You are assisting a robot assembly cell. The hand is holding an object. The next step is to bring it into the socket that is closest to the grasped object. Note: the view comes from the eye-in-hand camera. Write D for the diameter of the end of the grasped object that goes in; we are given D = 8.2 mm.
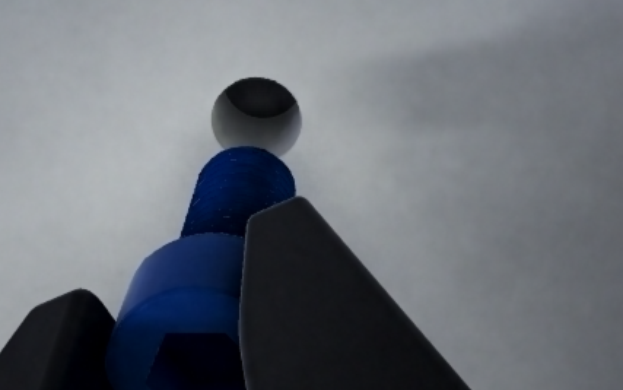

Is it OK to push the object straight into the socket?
Not yet. Swing the object's back end 4 degrees nearer to the camera, pivoting on its leading end. Shift the object 2 mm further from the camera. Then push it straight in.
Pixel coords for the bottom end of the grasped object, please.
(246,188)
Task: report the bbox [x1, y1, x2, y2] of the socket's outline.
[212, 78, 300, 161]
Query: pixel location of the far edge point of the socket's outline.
(249,161)
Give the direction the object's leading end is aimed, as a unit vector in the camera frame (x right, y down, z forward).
[0.16, -0.36, 0.92]
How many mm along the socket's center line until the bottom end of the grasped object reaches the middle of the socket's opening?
22 mm
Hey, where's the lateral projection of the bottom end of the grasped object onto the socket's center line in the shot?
(242,205)
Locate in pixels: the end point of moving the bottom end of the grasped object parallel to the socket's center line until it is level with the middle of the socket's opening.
(259,105)
